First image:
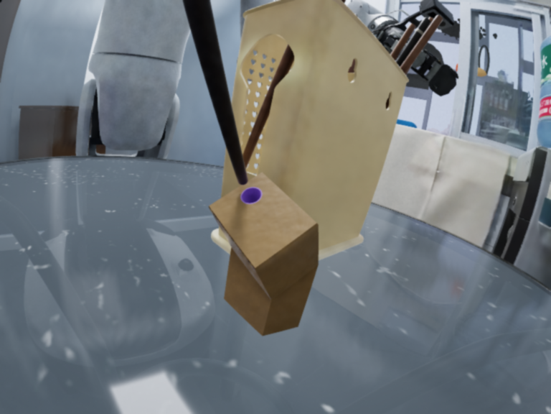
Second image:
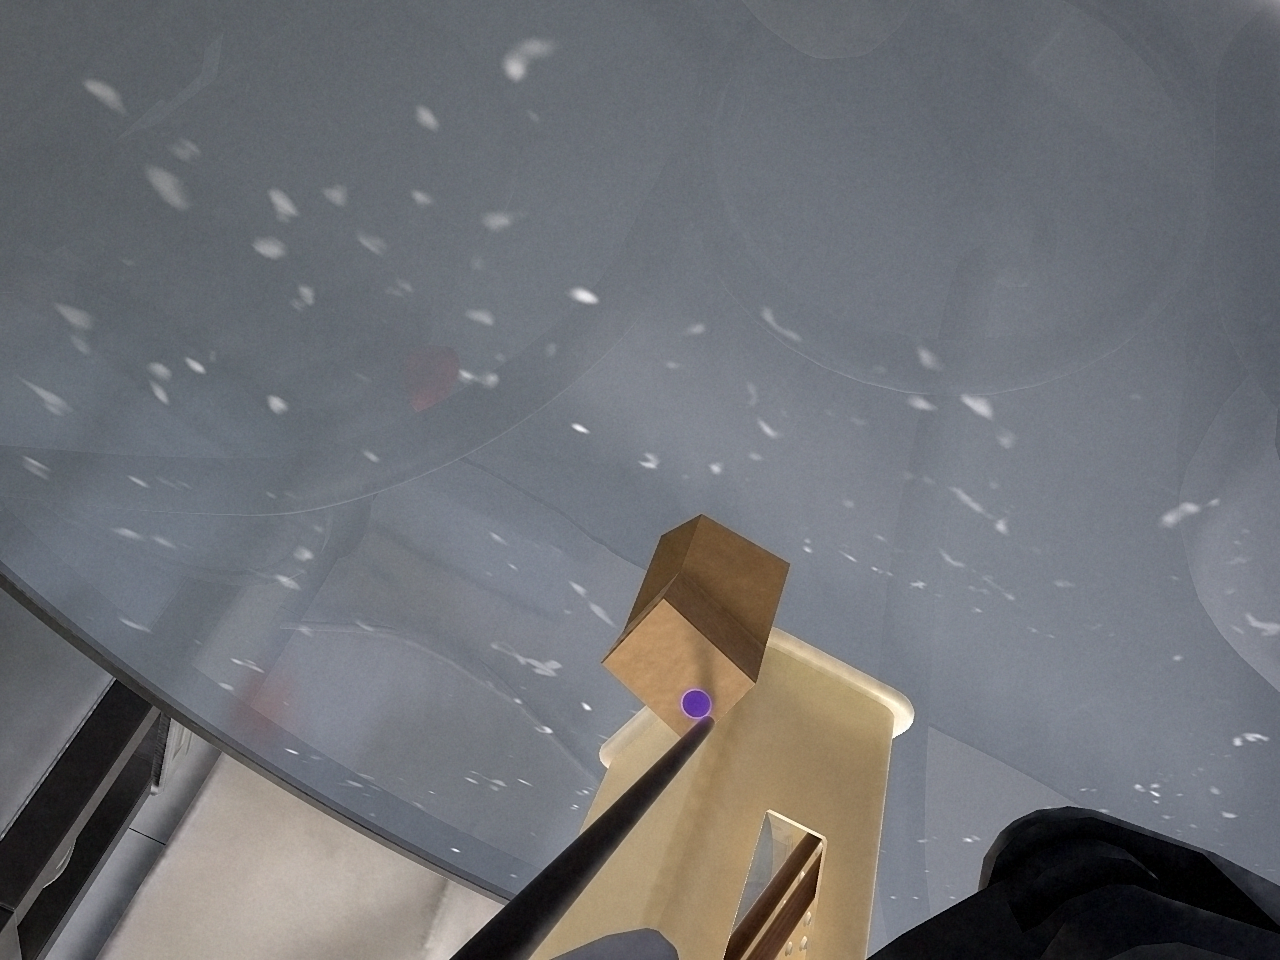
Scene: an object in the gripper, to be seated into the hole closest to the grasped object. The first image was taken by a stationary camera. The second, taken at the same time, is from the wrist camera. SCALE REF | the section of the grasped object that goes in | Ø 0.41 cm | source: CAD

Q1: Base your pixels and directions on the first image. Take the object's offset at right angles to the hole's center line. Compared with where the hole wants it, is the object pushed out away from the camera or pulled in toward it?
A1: Pushed out

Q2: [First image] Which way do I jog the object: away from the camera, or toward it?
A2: toward

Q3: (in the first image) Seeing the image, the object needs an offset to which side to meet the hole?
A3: The right

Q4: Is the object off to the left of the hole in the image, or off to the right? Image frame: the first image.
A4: It's off to the left.

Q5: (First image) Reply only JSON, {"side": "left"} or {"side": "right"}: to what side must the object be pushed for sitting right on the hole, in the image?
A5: {"side": "right"}

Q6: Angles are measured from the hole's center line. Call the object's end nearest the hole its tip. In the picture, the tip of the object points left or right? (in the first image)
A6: left

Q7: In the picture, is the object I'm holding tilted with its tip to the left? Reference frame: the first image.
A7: Yes

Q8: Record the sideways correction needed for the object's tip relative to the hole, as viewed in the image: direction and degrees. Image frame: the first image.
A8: Right, 2°

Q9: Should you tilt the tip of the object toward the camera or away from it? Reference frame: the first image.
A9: toward

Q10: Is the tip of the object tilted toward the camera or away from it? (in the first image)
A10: away

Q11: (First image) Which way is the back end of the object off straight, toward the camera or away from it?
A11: Toward the camera, by 8°.
